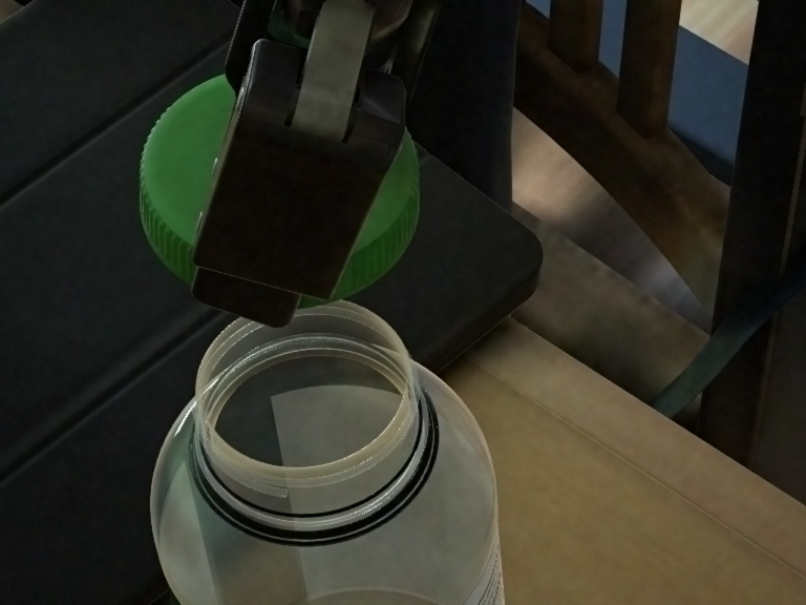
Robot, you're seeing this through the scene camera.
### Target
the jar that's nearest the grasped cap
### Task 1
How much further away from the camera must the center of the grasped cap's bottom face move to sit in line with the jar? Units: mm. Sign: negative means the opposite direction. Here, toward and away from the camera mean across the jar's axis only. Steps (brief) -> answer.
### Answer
Lower end at [280, 200], jar at [303, 381]
Gap along the axis ≈ 36.0 mm
Pushed straight on, it lands at [297, 303]
Its miss has a component of 77.9 px away from the camera
Scale that way ≈ 3.61 px/mm
Offset = 77.9 / 3.61 = 21.6 mm
Final answer: -21.6

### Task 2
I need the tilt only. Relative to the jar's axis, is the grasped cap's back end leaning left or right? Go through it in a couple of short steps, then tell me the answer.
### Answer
Lower end at [280, 200]
10 mm back along its center line: [279, 169]
If it were straight, that would be at [274, 170]
The difference has a component of 4.9 px right
At about 4.76 px/mm, that's 4.9 / 4.76 = 1.0 mm
Its back end leans asin(1.0 / 10) = 6° that way, so its lower end points left
Final answer: right
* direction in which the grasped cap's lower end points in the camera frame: [-0.03, 0.62, 0.78]
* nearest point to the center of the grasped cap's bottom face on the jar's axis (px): [286, 279]
